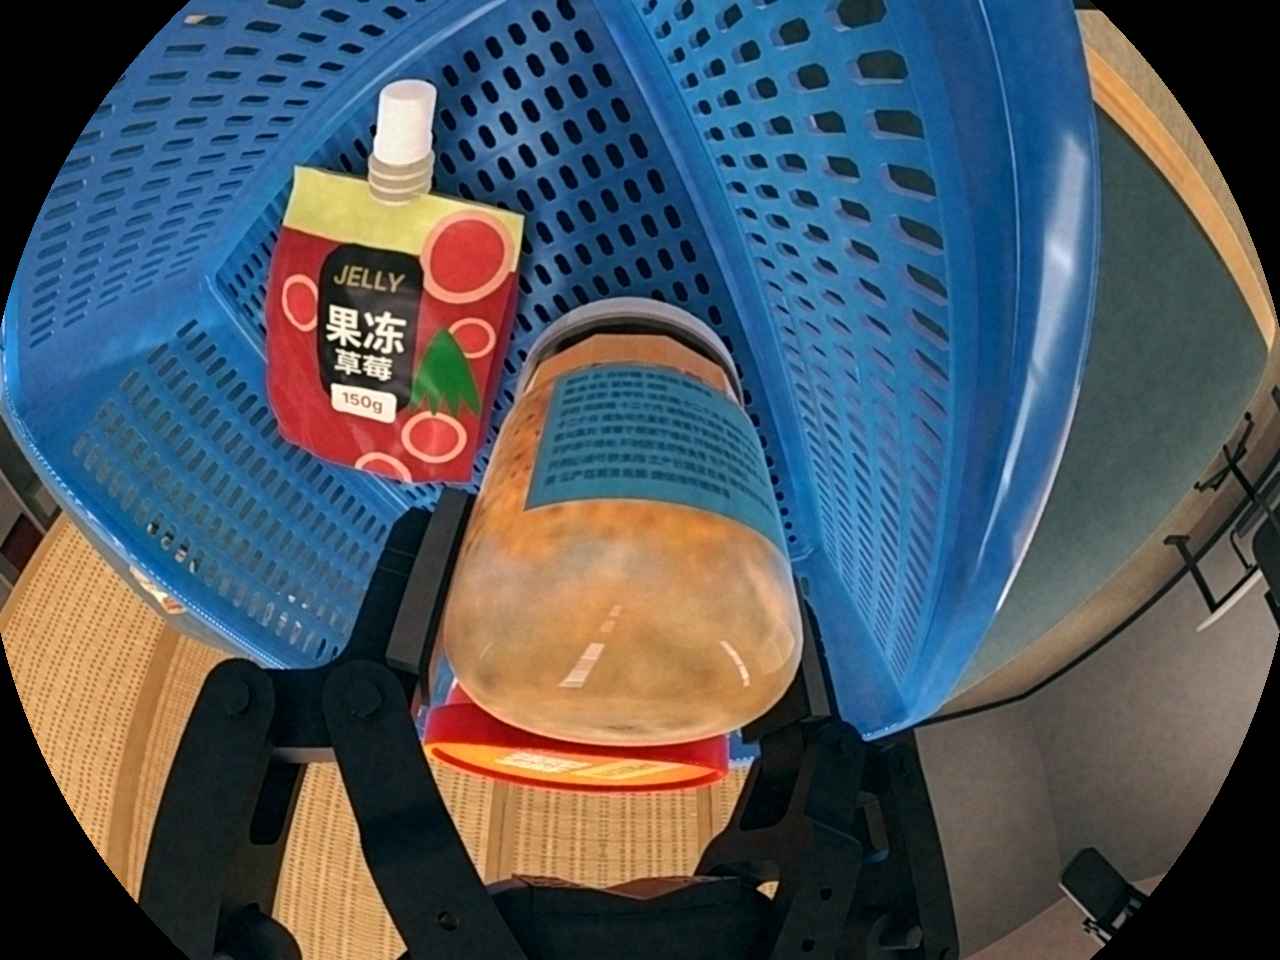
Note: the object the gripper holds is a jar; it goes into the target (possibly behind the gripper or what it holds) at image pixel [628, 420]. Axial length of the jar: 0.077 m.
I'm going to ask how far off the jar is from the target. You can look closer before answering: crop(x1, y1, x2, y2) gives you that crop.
crop(360, 30, 1150, 820)
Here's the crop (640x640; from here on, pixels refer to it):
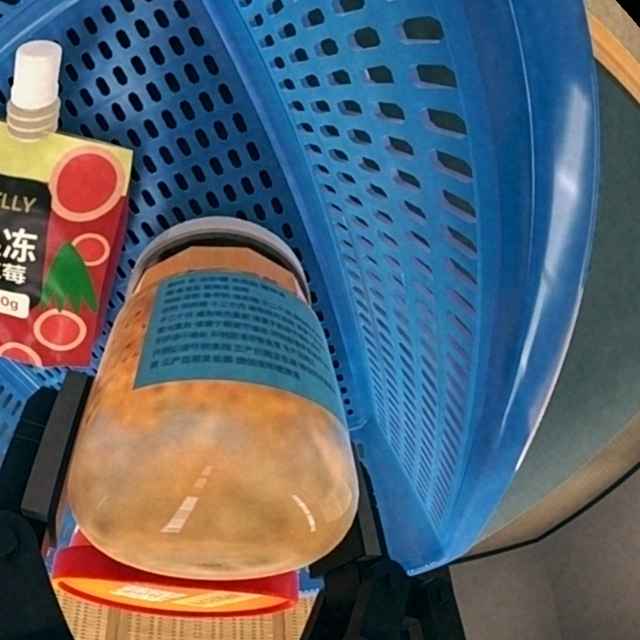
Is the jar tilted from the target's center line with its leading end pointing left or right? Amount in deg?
0°
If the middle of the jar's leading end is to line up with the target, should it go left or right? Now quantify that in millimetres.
left, 1 mm
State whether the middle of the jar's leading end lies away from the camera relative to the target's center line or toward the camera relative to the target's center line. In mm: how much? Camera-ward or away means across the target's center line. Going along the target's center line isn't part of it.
toward, 4 mm
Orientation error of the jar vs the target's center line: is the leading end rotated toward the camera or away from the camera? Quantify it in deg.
toward, 1°
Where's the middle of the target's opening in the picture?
[217, 316]
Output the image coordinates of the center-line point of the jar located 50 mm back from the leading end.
[214, 458]
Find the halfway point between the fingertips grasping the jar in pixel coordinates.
[211, 430]
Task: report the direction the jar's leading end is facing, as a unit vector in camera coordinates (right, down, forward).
[0.01, -0.72, 0.69]
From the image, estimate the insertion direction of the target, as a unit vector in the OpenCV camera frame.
[0.01, -0.71, 0.71]
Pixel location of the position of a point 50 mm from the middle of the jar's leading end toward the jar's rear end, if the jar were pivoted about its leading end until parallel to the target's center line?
[213, 455]
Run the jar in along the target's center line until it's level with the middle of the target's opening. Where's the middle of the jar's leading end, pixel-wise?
[219, 308]
